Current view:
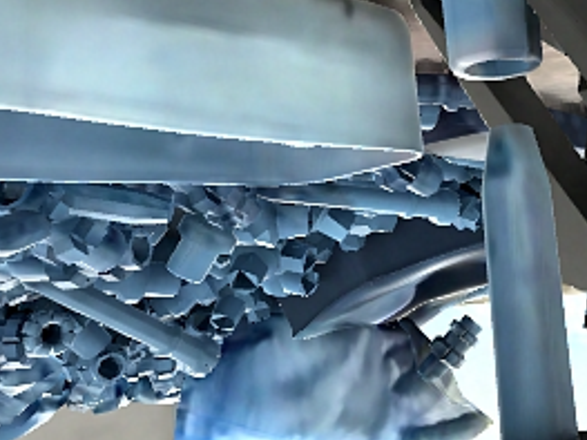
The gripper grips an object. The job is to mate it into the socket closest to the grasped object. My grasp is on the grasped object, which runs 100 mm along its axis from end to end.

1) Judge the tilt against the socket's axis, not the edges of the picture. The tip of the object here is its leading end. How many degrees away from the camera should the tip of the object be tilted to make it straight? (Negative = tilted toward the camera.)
-8.7°

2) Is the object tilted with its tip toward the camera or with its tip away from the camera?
It's tilted 8.7° with its tip away from the camera.

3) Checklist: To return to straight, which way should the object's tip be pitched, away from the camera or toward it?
The tip should be pitched 8.7° toward the camera.

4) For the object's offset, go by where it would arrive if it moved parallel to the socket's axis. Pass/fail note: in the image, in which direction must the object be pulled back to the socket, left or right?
Left

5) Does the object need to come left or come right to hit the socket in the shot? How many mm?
Left, 1.0 mm

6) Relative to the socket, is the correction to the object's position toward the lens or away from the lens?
Away from the lens

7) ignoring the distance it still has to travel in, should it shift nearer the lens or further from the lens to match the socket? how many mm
further from the lens, 5.9 mm
